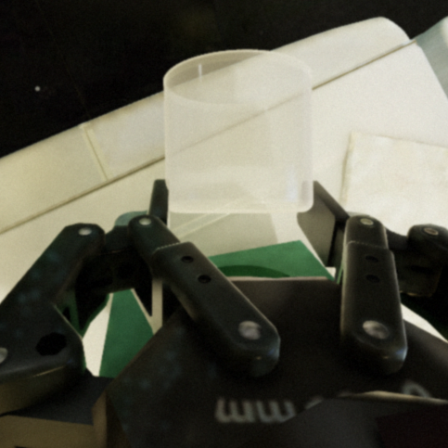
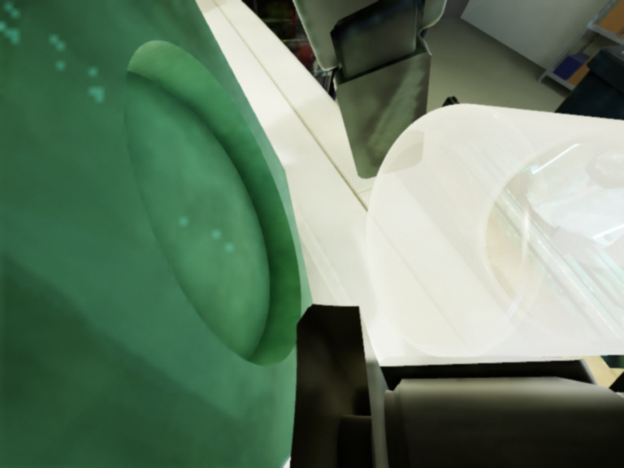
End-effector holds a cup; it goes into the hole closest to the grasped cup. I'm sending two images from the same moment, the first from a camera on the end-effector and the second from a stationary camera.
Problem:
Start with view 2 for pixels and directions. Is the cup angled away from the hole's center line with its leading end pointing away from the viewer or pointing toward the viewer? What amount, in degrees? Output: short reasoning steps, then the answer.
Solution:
If it were straight, the cup would be seen about 104° from end-on
It's seen about 121° from end-on
Its rear end leans 121 - 104 = 17° away from the viewer, so its leading end points toward the viewer
Answer: 17° toward

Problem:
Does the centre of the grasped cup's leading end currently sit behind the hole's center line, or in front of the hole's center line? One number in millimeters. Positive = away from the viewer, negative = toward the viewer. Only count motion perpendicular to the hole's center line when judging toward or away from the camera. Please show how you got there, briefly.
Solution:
View 2: leading end at (404, 231), hole at (256, 211)
View 1: leading end at (237, 212), hole at (232, 308)
Let g be the gap along the axis, d the offset away from view 2's camera, and s the offset downward in view 2
s ≈ 16.2 mm
In view 2 it looks 35.6 mm out along the axis: 0.95 g + 0.31 d - 0.05 s = 35.6
In view 1 it looks 7.9 mm across the axis (right is positive): -0.56 d + 0.83 s = 7.9
Solving: g = 35.1 mm, d = 9.9 mm
Answer: 9.9

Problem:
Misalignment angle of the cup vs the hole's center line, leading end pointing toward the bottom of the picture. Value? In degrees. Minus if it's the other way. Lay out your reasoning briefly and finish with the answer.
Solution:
Leading end at (404, 231)
50 mm back along its center line: (555, 237)
If it were straight, that would be at (607, 173)
The difference has a component of 58.1 px toward the bottom of the picture
At about 3.6 px/mm, that's 58.1 / 3.6 = 16.1 mm
Its rear end leans asin(16.1 / 50) = 19° that way, so its leading end points toward the top of the picture
Answer: -19

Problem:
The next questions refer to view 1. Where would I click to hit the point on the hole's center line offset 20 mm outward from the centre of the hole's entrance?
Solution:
(226, 265)

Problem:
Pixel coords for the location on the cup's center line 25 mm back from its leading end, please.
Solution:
(237, 154)

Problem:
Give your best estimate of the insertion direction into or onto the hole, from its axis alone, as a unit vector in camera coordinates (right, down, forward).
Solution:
[0.15, 0.95, 0.29]

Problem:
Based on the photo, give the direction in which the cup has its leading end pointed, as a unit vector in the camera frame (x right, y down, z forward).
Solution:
[0.00, 0.99, -0.10]

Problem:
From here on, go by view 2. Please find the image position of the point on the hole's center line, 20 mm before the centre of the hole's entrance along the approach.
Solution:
(334, 185)

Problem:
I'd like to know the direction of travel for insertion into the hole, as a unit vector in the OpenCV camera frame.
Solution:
[-0.95, 0.29, 0.12]

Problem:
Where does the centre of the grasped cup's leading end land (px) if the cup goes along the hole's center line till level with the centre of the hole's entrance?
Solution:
(284, 265)

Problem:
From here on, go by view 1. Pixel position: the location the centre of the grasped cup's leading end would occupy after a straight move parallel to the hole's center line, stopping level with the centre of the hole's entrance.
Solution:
(246, 282)
